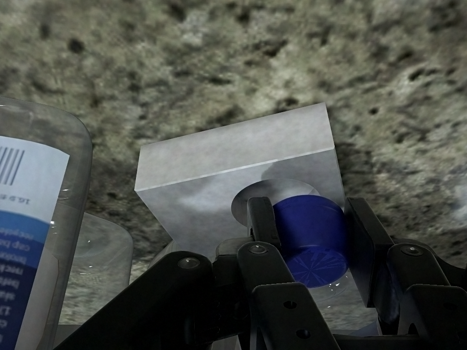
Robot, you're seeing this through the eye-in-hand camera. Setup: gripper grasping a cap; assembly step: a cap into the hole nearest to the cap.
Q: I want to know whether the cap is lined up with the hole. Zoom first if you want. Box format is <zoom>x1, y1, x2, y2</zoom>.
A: <zoom>200, 120, 430, 350</zoom>
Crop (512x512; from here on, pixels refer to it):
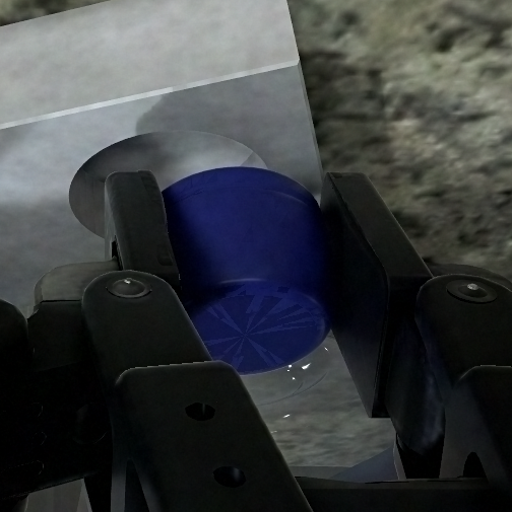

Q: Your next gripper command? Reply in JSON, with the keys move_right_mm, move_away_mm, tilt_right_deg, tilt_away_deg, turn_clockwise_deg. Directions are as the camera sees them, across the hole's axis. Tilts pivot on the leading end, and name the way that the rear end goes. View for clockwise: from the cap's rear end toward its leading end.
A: {"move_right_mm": -9.5, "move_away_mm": 5.9, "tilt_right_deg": 0, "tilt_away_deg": 4, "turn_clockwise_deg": 0}
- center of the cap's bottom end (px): [228, 221]
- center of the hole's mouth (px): [169, 194]
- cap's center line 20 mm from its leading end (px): [242, 323]
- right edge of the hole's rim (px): [271, 183]
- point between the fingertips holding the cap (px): [230, 226]
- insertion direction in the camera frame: [-0.02, -0.77, 0.64]
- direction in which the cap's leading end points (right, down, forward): [-0.01, -0.72, 0.69]
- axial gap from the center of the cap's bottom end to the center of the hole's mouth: 11.1 mm
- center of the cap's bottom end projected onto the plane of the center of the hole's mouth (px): [220, 168]
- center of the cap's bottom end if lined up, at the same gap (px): [174, 246]
